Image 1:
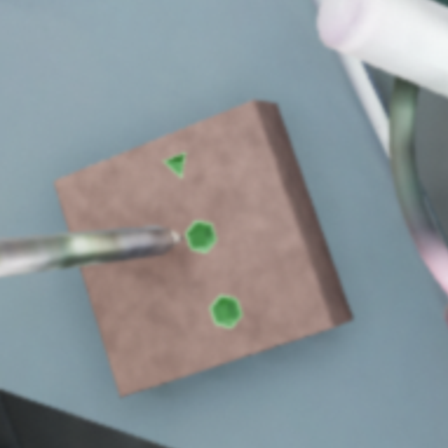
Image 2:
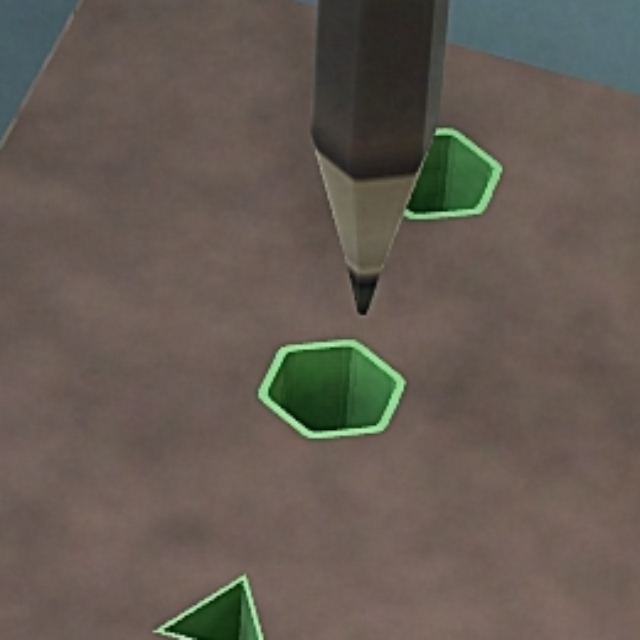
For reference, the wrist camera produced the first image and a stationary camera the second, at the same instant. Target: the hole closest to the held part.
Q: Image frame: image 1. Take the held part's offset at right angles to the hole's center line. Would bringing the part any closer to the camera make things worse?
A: No

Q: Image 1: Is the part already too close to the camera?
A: No

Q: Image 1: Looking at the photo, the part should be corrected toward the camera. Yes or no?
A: Yes
